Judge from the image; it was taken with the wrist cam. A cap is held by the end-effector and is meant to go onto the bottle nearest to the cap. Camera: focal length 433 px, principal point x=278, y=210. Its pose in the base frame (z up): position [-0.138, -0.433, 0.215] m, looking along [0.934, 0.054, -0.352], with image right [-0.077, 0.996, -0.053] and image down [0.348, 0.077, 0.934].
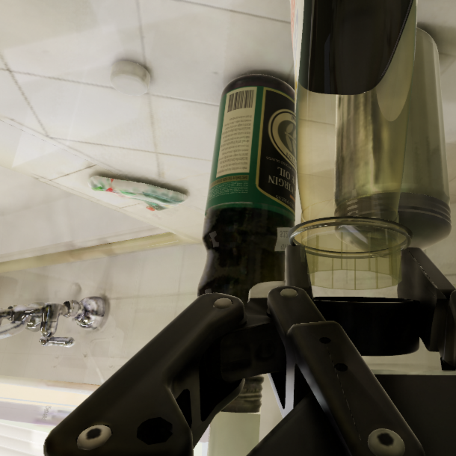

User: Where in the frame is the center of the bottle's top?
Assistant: x=348, y=280
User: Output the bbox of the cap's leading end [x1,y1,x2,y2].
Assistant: [300, 295, 419, 302]
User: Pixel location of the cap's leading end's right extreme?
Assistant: x=419, y=300
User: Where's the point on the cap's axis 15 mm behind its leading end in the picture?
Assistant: x=359, y=343
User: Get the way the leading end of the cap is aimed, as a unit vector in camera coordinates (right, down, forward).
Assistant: [0.02, -0.99, 0.15]
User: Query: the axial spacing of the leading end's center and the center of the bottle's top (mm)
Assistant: 5.3 mm
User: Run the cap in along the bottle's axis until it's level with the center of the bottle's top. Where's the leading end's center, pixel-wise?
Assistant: x=358, y=283
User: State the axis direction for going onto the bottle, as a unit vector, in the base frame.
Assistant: [0.00, 0.00, -1.00]
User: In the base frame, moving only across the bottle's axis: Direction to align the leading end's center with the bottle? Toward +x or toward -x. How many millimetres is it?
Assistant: -x, 3.7 mm
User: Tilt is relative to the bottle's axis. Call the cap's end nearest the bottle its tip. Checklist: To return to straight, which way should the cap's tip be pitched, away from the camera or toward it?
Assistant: The tip should be pitched 12° away from the camera.
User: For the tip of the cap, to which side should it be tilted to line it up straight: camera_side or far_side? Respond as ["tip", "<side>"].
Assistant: ["tip", "far_side"]
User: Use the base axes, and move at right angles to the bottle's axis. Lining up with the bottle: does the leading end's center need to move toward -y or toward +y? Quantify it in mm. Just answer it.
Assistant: -y, 4.3 mm
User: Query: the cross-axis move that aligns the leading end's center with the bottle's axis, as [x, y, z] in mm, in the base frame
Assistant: [-3.7, -4.3, 0.0]
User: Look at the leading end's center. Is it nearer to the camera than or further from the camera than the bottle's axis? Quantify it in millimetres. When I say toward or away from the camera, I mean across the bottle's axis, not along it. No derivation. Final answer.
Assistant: Further, 4.6 mm
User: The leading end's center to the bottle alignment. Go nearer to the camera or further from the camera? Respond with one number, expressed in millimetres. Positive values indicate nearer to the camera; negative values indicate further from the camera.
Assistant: 4.6
